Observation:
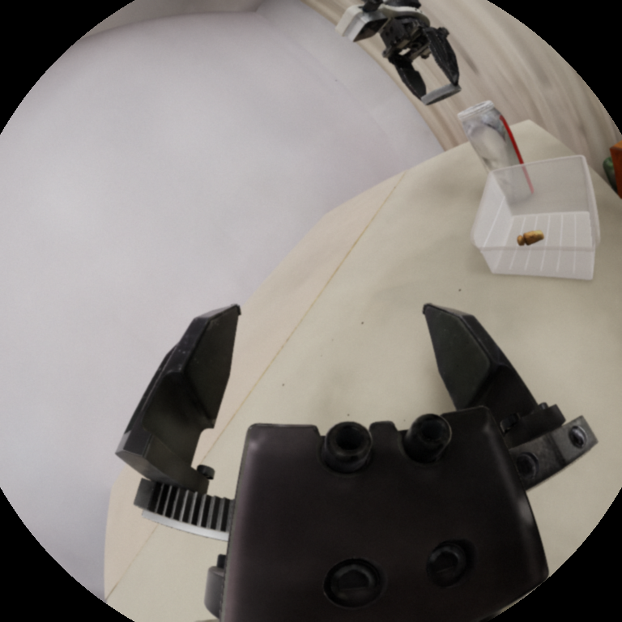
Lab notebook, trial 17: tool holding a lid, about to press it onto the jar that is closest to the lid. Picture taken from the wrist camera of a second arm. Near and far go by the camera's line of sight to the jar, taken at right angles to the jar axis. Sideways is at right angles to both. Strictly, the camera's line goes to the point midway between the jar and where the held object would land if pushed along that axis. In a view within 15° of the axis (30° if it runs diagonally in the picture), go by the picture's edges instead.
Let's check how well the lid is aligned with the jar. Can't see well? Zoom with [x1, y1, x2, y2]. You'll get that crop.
[400, 60, 500, 160]
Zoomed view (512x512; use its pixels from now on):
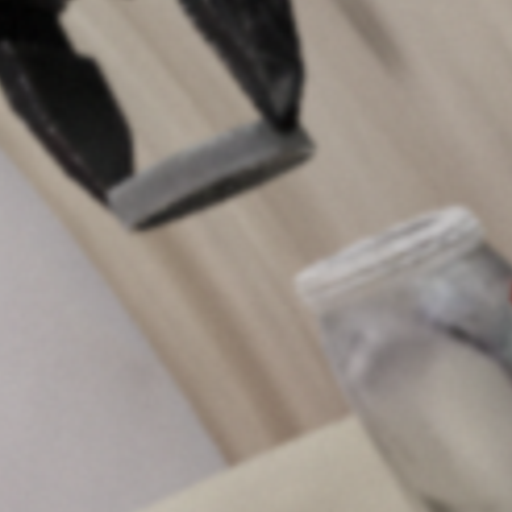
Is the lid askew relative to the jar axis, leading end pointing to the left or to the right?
Left
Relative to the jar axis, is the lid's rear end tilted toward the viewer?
No
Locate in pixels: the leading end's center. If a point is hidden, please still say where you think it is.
[222, 191]
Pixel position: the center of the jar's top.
[378, 241]
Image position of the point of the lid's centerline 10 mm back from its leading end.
[198, 154]
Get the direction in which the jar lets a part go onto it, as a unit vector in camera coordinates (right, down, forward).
[0.63, 0.67, 0.38]
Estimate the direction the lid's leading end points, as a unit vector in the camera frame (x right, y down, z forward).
[0.55, 0.75, 0.38]
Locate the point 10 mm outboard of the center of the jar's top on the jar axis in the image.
[351, 200]
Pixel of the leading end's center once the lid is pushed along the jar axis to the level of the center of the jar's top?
[282, 278]
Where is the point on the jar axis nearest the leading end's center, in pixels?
[314, 145]
